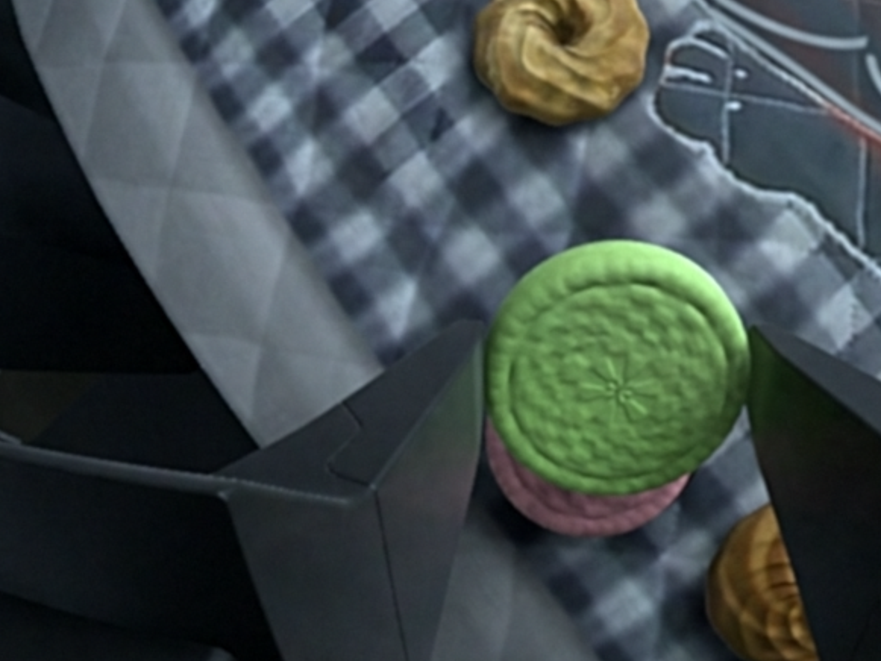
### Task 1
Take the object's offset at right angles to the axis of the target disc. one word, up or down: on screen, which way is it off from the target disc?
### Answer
up

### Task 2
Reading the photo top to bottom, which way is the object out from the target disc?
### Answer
Toward the top

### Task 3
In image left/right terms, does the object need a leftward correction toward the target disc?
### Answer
Yes

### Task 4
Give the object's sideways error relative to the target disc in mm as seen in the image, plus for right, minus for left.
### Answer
+3.6 mm

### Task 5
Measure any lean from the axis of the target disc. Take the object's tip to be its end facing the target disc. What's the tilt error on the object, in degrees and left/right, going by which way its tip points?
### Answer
3° left

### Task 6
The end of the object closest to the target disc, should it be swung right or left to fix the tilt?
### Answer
It should be swung right.

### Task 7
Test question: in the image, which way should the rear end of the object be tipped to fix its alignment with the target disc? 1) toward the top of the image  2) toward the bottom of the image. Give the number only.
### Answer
1

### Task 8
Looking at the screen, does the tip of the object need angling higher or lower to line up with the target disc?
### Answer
Lower
